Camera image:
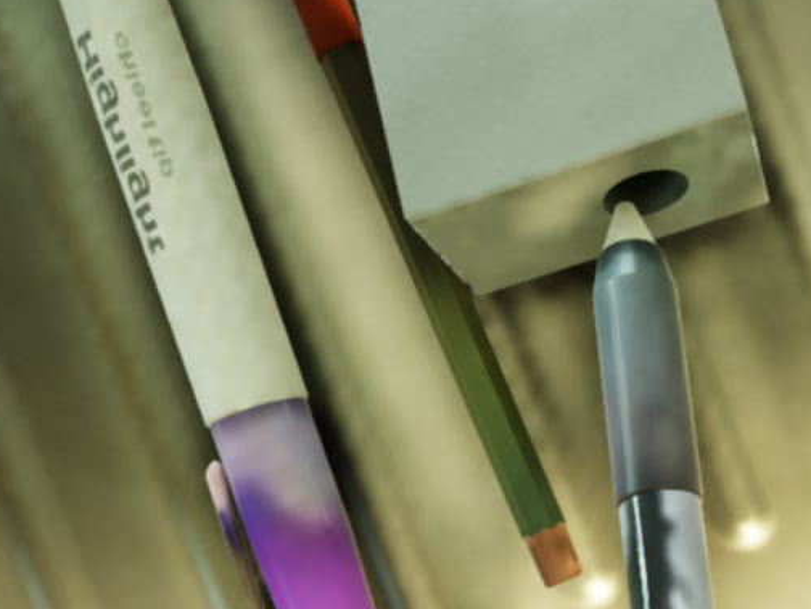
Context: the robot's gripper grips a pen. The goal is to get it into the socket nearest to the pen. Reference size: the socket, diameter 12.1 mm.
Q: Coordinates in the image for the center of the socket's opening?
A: (645, 194)
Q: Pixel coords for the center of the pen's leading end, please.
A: (624, 205)
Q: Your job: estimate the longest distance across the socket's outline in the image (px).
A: 89
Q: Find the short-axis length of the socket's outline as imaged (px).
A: 42
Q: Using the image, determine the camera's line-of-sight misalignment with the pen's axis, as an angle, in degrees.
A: 55.2
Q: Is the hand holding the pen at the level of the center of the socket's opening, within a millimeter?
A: Yes
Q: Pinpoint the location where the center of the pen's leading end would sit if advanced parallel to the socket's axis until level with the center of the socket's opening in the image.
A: (623, 201)
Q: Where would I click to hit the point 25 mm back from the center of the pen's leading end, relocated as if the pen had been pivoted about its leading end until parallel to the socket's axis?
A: (670, 375)
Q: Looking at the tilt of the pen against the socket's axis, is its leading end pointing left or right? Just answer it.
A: Right
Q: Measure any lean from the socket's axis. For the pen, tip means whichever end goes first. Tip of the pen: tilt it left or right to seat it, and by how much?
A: Left by 7.0°
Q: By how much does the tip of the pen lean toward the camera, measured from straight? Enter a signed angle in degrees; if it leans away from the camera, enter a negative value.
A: -8.5°
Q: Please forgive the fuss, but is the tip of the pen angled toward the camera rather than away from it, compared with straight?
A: No
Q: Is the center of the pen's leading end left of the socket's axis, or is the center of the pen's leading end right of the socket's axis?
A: Left
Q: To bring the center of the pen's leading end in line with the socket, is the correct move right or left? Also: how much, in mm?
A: 3 mm right
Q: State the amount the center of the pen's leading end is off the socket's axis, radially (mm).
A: 3
